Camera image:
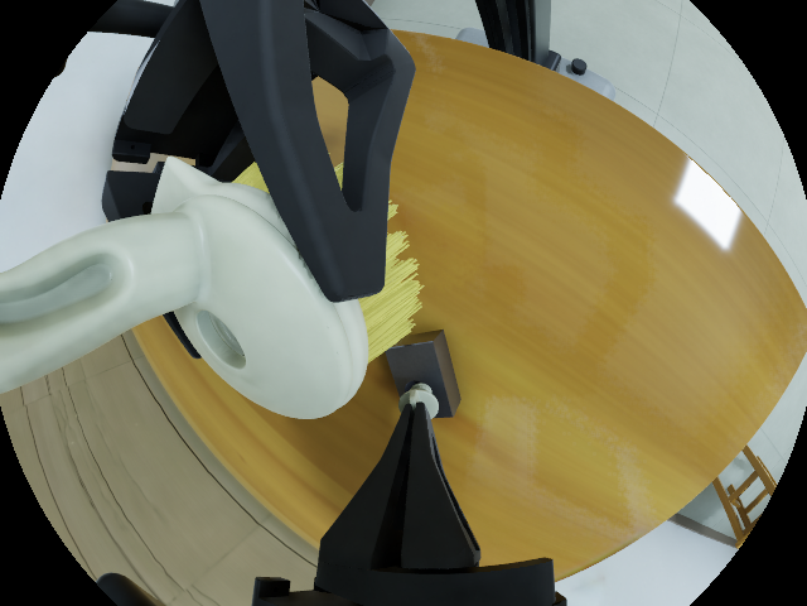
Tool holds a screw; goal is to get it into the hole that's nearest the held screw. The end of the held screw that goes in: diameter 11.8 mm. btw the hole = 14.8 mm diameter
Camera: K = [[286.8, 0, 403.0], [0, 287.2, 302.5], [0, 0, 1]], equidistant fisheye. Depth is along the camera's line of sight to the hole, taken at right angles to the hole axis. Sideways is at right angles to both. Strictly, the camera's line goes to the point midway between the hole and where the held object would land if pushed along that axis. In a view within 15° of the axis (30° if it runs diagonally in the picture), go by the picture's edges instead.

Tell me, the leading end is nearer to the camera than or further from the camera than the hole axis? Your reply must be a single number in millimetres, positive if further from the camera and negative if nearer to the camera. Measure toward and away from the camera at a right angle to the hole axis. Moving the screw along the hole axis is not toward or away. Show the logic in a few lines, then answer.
Leading end at (421, 390), hole at (416, 392)
Gap along the axis ≈ 1.6 mm
Pushed straight in, it lands at (422, 389)
Its miss has a component of 5.6 px nearer to the camera
Scale that way ≈ 1.45 px/mm
Offset = 5.6 / 1.45 = 3.9 mm
Final answer: -3.9
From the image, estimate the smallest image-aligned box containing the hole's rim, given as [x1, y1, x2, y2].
[404, 380, 429, 403]
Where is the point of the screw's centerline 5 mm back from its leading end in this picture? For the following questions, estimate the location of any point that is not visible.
(420, 395)
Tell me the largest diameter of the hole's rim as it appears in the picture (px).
26 px
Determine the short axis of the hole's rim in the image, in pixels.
21 px
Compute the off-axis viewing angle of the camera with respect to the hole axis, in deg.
37°
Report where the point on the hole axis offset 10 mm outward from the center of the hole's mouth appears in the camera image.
(410, 401)
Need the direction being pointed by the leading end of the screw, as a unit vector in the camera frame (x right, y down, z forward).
[0.14, -0.26, 0.96]
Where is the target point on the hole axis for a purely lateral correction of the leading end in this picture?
(415, 393)
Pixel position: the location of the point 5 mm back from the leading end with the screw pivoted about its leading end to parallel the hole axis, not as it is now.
(418, 395)
